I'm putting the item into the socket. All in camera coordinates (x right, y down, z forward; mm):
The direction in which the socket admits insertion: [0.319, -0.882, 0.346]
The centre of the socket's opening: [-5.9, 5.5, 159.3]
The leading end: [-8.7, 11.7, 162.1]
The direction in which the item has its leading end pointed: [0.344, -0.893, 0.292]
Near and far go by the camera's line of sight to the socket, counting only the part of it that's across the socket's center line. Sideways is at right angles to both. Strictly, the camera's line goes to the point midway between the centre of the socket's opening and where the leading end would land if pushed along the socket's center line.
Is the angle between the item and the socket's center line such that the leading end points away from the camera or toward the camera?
toward
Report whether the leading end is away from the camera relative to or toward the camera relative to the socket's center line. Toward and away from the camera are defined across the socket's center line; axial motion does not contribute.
away
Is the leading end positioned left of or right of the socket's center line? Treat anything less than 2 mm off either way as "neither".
neither
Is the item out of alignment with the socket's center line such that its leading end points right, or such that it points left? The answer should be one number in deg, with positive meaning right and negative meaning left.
1
